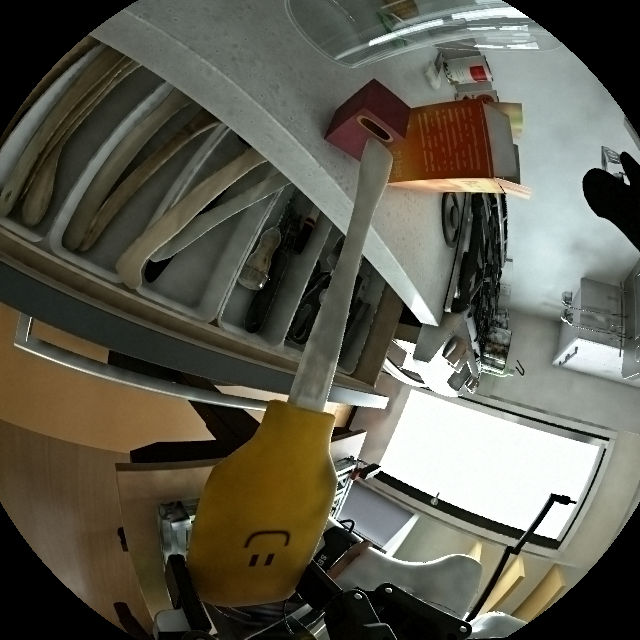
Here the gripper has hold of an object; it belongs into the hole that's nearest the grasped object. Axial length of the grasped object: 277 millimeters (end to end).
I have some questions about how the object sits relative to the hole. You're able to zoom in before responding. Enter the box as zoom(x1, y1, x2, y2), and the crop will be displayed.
zoom(300, 60, 490, 250)
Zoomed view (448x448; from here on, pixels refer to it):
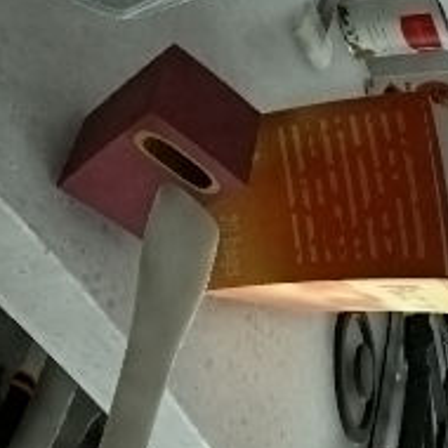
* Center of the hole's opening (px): (178, 163)
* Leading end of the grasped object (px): (191, 205)
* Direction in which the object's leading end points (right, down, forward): [0.28, -0.92, 0.26]
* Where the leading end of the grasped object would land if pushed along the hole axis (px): (196, 184)
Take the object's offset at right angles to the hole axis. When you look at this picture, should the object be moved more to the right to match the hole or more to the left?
left
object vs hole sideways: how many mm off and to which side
6.6 mm, right
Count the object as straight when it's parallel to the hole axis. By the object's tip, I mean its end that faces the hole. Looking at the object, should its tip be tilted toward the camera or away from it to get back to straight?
toward
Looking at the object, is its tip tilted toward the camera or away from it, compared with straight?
away
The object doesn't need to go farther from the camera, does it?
No, it doesn't.
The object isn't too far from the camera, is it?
Yes, it is.
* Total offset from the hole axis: 9.6 mm
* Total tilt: 14°
